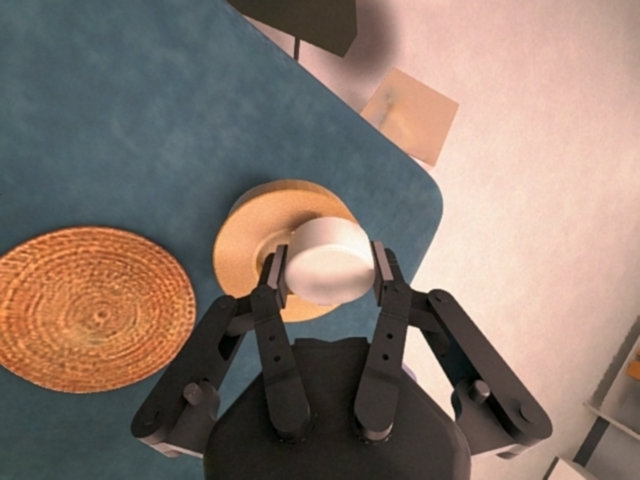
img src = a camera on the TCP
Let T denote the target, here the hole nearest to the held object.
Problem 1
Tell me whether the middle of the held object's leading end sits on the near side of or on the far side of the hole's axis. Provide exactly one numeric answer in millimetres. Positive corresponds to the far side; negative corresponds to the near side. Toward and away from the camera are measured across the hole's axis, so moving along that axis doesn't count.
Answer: -16
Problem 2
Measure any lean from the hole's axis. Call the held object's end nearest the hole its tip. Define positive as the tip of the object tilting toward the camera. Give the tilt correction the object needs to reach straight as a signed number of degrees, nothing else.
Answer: -15
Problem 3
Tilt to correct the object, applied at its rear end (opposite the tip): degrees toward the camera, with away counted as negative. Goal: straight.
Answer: 15°
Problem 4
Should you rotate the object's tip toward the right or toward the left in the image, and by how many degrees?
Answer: Toward the left, 10°
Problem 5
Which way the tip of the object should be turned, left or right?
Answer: It should be turned to the left.
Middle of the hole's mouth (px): (293,265)
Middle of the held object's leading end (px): (328,249)
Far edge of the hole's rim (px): (300,293)
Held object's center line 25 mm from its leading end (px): (329,278)
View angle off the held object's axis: 44°
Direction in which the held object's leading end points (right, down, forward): [0.01, -0.67, 0.75]
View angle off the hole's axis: 32°
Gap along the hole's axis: 15 mm
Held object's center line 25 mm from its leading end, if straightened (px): (336,269)
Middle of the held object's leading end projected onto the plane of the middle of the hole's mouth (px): (325,239)
